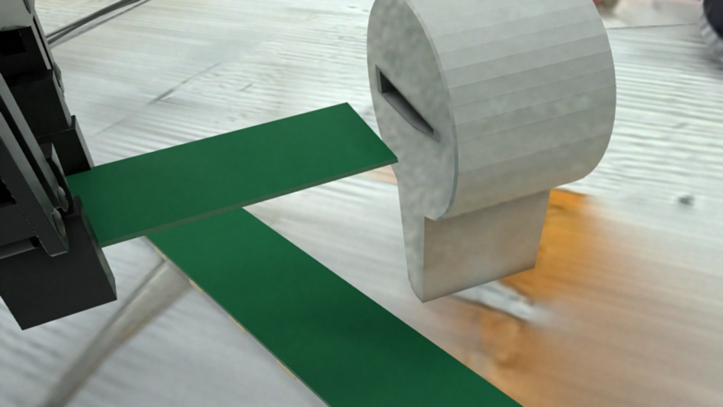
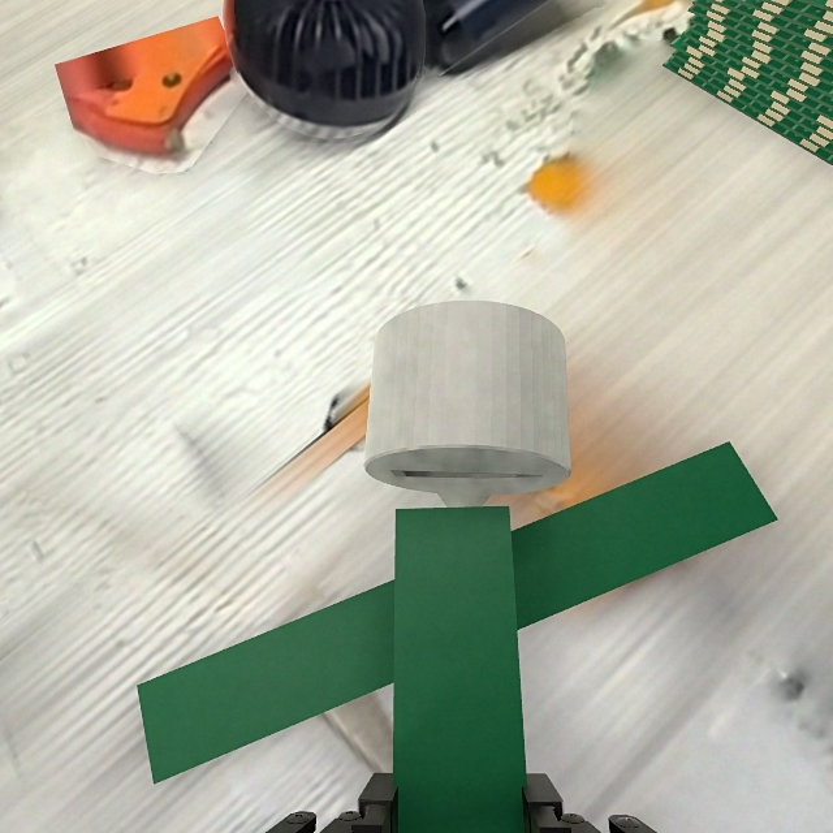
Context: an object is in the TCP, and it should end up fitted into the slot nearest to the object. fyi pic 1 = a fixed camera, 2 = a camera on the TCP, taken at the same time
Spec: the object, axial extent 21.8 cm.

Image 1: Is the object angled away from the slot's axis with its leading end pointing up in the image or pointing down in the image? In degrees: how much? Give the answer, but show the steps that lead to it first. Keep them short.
Leading end at (371, 133)
50 mm back along its center line: (162, 190)
If it were straight, that would be at (161, 185)
The difference has a component of 4.9 px down in the image
At about 4.53 px/mm, that's 4.9 / 4.53 = 1.1 mm
Its rear end leans asin(1.1 / 50) = 1° that way, so its leading end points up in the image
Answer: up, 1 degree
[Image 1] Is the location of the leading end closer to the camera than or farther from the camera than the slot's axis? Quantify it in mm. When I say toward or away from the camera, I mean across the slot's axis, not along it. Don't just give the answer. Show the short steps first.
Image 1: leading end at (371, 133), slot at (404, 109)
Image 2: leading end at (452, 507), slot at (465, 475)
Let g be the gap along the axis, d the offset away from image 1's camera, and s the offset downward in image 1
s ≈ 3.6 mm
In image 1 it looks 9.0 mm out along the axis: 0.95 g + 0.31 d = 9.0
In image 2 it looks -3.4 mm across the axis (right is positive): -0.87 d + 0.5 s = -3.4
Solving: g = 7.5 mm, d = 6.0 mm
Answer: farther, 6.0 mm
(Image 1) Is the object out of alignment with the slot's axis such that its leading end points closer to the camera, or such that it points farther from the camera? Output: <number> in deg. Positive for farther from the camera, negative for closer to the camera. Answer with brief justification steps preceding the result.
If it were straight, the object would be seen about 75° from end-on
It's seen about 72° from end-on
Its rear end leans 75 - 72 = 3° closer to the camera, so its leading end points farther from the camera
Answer: +3
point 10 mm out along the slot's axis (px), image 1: (364, 119)
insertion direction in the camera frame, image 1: [0.94, -0.26, 0.21]
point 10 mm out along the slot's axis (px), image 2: (464, 513)
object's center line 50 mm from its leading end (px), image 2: (457, 715)
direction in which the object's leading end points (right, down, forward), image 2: [0.00, -0.94, 0.34]
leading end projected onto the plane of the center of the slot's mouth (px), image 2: (452, 480)
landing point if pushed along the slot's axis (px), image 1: (400, 126)
